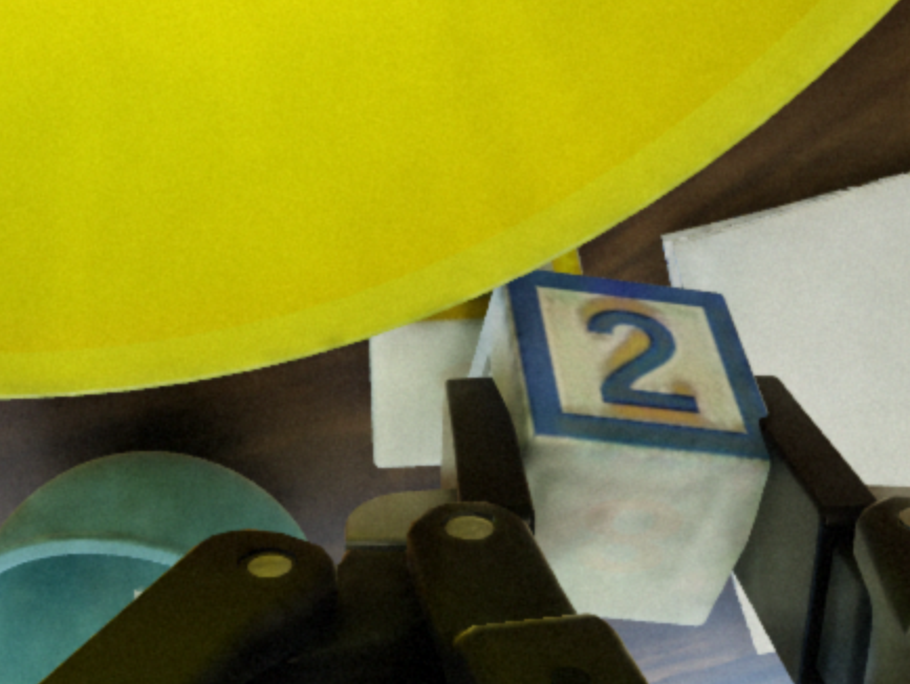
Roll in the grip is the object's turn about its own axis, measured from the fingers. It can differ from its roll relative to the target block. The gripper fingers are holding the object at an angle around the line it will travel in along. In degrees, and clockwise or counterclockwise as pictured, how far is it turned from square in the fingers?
9 degrees, clockwise
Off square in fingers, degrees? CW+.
+9°
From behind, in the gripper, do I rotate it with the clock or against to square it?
against
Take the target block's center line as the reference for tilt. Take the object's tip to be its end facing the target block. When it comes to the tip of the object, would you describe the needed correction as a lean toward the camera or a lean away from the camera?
Toward
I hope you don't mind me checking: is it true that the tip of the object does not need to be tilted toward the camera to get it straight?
No
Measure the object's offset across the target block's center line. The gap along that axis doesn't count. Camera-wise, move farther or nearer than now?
Farther
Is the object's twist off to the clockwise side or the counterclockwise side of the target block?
clockwise
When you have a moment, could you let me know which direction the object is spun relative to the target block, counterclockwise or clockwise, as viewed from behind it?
Clockwise
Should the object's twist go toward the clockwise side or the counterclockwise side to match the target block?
counterclockwise
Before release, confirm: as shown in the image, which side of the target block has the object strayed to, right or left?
Right
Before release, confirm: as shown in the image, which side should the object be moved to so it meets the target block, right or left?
Left
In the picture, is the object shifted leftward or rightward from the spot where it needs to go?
It's shifted rightward.
